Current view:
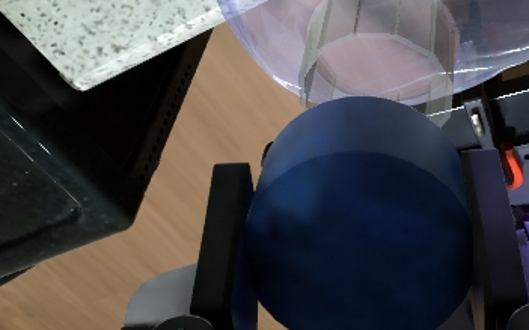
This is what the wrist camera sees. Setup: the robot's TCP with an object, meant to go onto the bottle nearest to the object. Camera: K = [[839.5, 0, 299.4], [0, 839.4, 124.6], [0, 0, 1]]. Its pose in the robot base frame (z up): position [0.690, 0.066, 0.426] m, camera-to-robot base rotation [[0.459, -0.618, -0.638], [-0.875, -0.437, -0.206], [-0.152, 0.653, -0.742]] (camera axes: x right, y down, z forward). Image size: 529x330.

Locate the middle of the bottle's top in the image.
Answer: [374, 95]

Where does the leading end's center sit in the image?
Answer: [362, 187]

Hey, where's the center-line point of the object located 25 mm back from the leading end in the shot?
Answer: [358, 255]

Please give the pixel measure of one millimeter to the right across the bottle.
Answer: 4.4

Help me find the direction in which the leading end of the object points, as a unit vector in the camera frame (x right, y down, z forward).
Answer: [0.09, -0.42, 0.90]

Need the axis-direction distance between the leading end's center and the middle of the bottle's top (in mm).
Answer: 29.5 mm

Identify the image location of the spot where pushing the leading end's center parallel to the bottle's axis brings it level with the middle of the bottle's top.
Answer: [374, 96]

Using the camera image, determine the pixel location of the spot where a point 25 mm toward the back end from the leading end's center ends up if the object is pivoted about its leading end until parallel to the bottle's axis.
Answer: [349, 284]

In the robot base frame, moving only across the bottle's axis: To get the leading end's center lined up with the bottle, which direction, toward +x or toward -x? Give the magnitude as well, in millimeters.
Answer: +x, 0.2 mm

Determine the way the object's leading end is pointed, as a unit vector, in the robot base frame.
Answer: [-0.28, -0.09, -0.96]

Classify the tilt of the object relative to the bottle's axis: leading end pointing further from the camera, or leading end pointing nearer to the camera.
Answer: Further

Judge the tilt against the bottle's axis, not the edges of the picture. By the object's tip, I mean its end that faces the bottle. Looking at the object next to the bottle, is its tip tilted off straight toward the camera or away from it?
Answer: Its tip is tilted off away from the camera.

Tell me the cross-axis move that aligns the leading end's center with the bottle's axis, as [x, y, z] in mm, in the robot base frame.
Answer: [0.2, 0.2, 0.0]

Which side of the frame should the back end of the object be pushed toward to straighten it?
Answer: Left

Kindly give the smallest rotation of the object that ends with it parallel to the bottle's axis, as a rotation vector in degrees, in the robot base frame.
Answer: [5, -16, 0]
